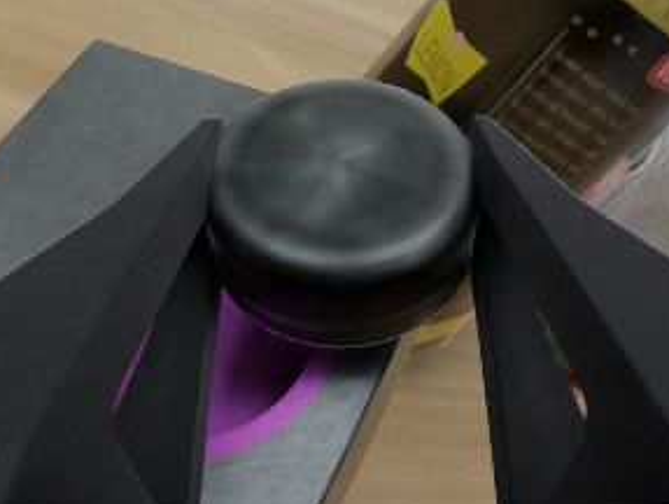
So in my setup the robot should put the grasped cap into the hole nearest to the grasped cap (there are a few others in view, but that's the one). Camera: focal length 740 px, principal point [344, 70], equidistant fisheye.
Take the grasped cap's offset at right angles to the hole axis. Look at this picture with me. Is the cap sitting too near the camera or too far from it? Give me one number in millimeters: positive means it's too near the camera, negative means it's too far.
-1 mm
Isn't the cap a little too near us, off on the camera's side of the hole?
No
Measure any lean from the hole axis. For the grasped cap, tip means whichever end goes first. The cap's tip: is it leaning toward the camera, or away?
toward
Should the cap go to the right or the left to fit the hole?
It should go to the left.
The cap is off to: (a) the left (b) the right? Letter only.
b
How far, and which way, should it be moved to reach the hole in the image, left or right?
28 mm left
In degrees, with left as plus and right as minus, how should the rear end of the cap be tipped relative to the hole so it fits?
+2°
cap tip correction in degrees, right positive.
2
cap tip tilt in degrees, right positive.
-2
